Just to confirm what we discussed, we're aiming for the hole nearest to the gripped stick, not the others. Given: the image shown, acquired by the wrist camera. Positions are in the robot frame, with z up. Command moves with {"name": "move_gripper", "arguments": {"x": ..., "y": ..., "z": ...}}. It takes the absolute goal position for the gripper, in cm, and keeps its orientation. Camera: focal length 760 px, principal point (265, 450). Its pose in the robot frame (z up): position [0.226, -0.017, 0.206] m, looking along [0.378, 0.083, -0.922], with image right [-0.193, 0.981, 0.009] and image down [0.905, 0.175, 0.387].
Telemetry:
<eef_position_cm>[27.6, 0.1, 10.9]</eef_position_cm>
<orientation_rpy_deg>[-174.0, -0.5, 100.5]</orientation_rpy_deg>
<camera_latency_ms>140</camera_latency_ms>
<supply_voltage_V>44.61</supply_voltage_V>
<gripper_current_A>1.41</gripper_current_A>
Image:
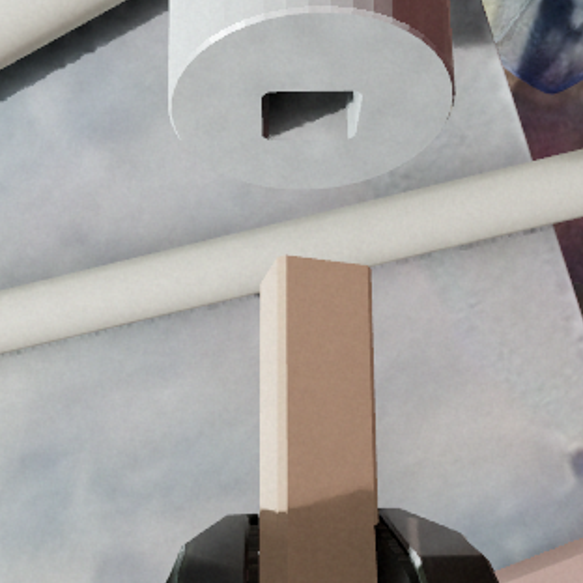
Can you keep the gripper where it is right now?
{"name": "move_gripper", "arguments": {"x": 27.6, "y": 0.1, "z": 10.9}}
